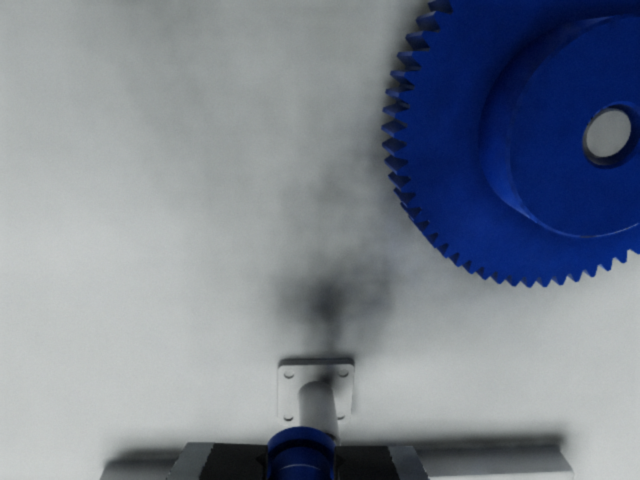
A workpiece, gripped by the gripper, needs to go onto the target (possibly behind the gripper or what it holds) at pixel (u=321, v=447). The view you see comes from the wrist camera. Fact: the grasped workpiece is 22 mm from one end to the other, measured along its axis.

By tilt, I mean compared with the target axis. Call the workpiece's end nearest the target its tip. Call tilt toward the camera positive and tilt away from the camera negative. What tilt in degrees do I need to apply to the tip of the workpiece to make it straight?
+2°
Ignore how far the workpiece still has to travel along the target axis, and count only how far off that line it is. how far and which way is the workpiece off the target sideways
4.1 mm left
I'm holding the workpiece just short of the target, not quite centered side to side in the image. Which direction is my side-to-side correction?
Rightward.
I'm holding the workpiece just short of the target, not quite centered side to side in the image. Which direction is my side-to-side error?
Leftward.
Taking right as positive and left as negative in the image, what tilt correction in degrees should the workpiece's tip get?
-4°
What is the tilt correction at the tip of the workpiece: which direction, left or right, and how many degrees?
Left, 4°
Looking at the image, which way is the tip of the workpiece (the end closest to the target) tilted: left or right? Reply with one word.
right
